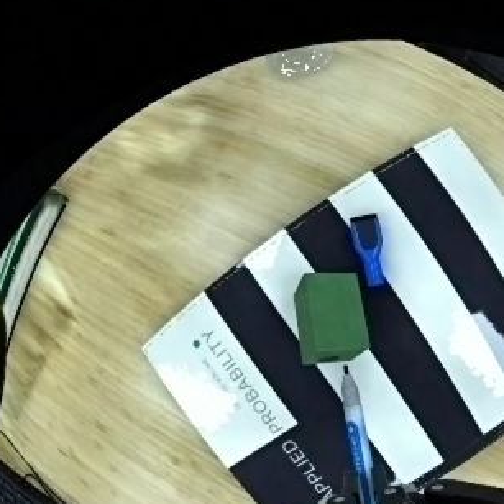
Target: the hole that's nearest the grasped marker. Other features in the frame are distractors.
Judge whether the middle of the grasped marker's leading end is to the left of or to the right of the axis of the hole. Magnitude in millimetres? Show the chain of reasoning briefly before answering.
Leading end at (345, 365), hole at (328, 359)
Gap along the axis ≈ 4.1 mm
Pushed straight in, it lands at (343, 357)
Its miss has a component of 15.4 px to the right
Scale that way ≈ 1.9 px/mm
Offset = 15.4 / 1.9 = 8.1 mm
Answer: right, 8.1 mm
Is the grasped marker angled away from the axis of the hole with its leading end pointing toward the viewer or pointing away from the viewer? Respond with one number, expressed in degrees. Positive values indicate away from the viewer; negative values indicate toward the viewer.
-1
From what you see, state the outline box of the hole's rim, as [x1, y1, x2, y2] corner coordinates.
[318, 356, 338, 361]
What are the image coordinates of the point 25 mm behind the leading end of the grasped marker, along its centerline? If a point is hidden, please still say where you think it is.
(353, 411)
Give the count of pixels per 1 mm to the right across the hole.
1.9
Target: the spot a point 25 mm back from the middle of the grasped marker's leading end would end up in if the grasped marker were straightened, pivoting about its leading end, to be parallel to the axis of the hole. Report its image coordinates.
(353, 412)
